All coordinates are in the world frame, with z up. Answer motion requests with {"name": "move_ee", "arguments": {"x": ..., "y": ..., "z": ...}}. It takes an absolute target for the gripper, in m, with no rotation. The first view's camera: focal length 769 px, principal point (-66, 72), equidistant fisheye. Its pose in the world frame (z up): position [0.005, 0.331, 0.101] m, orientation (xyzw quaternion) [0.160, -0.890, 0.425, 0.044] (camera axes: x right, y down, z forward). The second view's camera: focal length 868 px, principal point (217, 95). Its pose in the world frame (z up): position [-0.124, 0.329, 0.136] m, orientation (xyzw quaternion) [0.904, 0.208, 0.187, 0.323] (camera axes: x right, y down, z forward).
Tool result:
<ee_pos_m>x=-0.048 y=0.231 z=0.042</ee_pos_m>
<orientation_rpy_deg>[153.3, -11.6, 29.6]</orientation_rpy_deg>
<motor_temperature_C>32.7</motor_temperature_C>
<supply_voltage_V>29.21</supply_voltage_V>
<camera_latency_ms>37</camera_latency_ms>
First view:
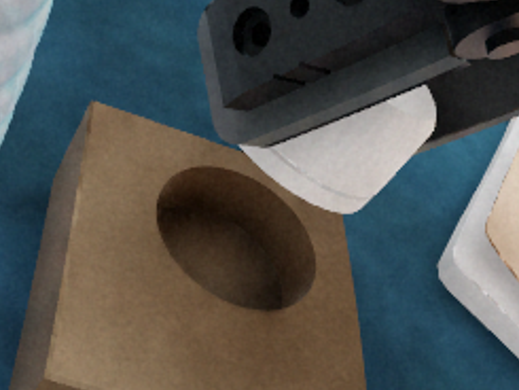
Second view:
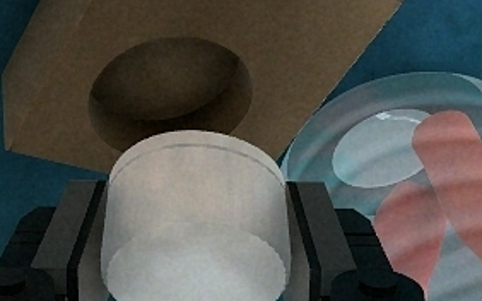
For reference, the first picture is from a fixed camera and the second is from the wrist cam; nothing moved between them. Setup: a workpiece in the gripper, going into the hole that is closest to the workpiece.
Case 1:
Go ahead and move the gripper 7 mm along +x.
{"name": "move_ee", "arguments": {"x": -0.041, "y": 0.231, "z": 0.042}}
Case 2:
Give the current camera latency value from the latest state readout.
37 ms
